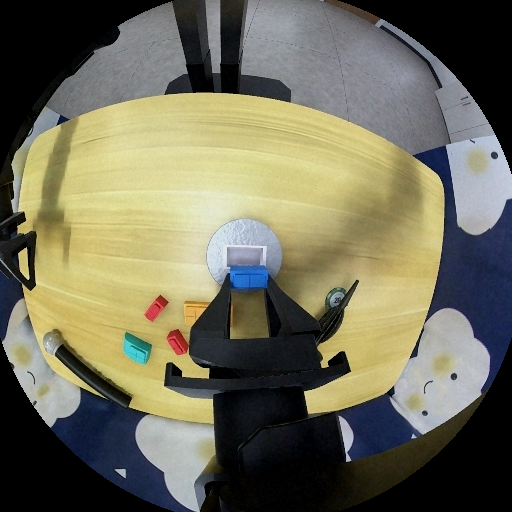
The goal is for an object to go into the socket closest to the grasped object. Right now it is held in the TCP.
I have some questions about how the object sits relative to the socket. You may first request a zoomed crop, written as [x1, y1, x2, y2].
[210, 220, 310, 320]
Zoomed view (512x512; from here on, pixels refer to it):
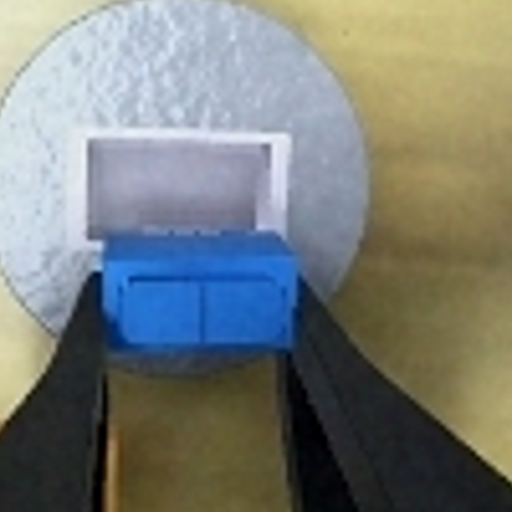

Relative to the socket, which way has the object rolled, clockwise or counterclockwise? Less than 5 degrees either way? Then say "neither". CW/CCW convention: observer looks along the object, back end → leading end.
neither

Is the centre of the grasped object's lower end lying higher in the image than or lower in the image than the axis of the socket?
Lower

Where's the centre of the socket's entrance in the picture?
(178, 191)

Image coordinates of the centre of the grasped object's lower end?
(192, 274)

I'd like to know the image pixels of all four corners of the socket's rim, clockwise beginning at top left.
(87, 136), (272, 143), (266, 244), (84, 239)

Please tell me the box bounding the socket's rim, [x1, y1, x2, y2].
[84, 136, 272, 244]

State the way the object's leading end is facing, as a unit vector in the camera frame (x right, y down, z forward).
[-0.12, -0.17, 0.98]

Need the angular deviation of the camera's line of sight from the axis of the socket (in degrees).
10

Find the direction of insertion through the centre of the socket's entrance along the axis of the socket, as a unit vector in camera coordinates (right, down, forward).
[-0.12, -0.15, 0.98]

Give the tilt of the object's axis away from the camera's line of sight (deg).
16

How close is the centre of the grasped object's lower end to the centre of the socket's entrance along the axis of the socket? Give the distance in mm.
Hard to tell from nearly end-on: probably 11 to 31 mm. A look from the side would help.

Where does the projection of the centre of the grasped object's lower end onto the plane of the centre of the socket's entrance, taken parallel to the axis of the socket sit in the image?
(183, 249)

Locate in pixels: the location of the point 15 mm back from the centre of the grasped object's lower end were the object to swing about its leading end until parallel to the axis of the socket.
(199, 296)
